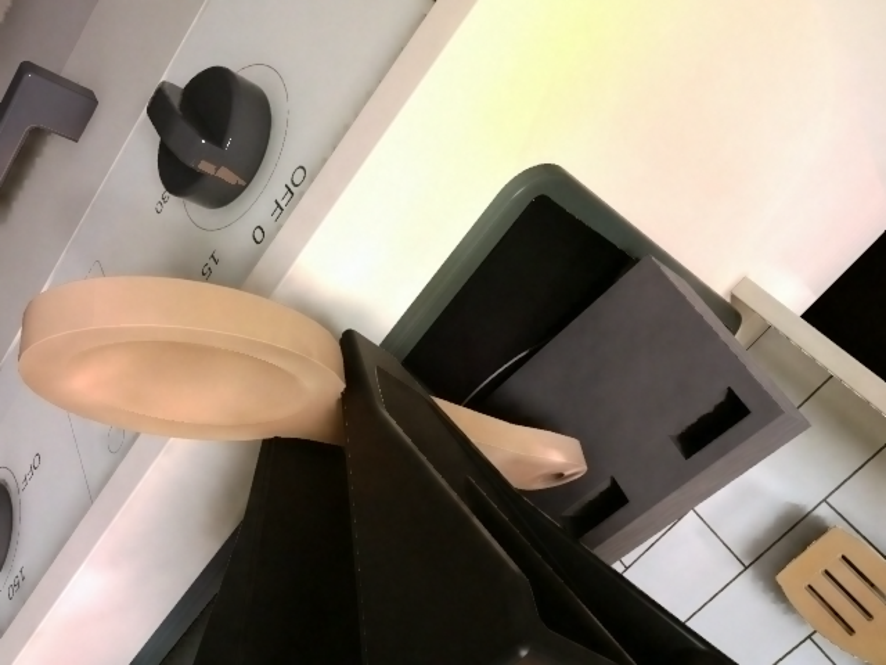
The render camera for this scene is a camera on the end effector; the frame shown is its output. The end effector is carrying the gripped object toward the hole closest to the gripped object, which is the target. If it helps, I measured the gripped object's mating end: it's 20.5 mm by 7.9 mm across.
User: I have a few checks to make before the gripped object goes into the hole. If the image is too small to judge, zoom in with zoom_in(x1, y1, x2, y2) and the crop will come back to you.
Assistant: zoom_in(440, 340, 680, 580)
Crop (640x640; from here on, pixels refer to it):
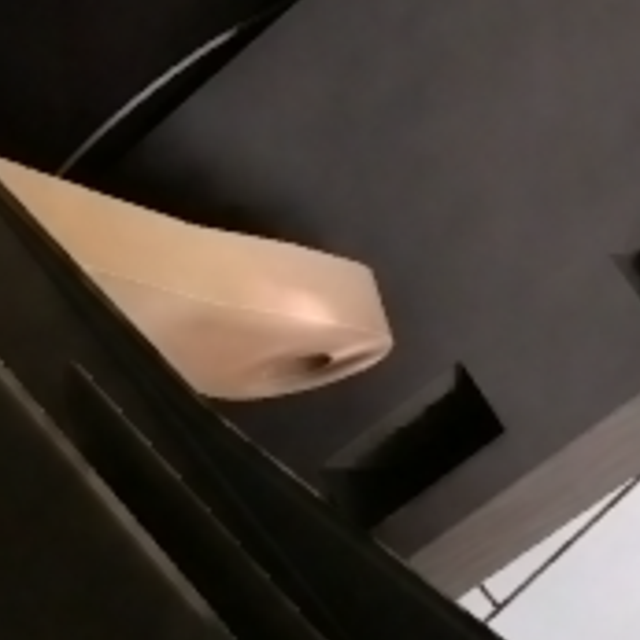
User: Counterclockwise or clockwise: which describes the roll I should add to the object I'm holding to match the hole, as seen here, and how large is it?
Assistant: Counterclockwise, 15°.
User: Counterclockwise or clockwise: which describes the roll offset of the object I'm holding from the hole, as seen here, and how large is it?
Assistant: Clockwise, 15°.
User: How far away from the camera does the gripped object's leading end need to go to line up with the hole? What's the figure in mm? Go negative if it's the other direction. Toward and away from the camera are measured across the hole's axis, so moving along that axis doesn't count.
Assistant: -5.2
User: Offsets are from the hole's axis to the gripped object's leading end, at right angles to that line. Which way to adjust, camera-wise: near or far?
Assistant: Near.
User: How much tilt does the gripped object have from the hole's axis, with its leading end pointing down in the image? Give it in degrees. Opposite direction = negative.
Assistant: 5
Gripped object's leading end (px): [332, 344]
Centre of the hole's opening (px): [408, 449]
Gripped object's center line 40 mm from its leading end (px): [134, 287]
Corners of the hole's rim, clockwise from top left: [316, 468], [459, 359], [506, 430], [357, 538]
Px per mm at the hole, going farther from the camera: 8.3
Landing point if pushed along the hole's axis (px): [368, 347]
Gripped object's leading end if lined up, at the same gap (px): [373, 449]
